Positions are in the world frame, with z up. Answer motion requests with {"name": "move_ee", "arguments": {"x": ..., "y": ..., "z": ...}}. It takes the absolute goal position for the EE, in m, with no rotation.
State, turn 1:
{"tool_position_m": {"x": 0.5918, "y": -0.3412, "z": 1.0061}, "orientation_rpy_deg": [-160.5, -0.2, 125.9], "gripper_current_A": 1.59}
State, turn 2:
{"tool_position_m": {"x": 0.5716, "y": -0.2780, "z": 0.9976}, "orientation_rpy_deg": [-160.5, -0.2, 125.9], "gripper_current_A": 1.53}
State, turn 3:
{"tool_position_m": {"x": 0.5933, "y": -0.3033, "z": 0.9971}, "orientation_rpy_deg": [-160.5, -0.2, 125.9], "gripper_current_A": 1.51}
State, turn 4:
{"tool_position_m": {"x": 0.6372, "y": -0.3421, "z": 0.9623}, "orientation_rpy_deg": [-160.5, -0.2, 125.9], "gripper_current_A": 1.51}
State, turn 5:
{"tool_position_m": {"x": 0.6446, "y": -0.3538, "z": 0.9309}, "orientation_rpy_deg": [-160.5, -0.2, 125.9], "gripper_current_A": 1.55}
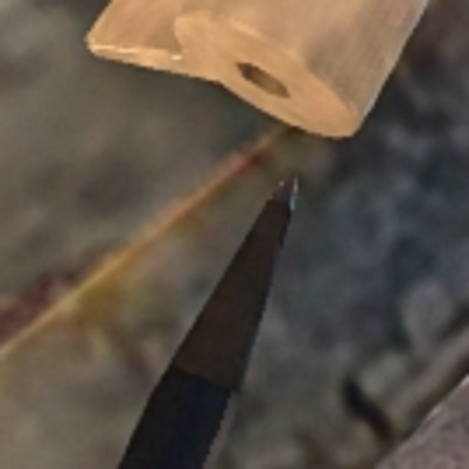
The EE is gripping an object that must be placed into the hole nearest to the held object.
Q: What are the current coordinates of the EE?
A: {"x": 0.6446, "y": -0.3538, "z": 0.9309}
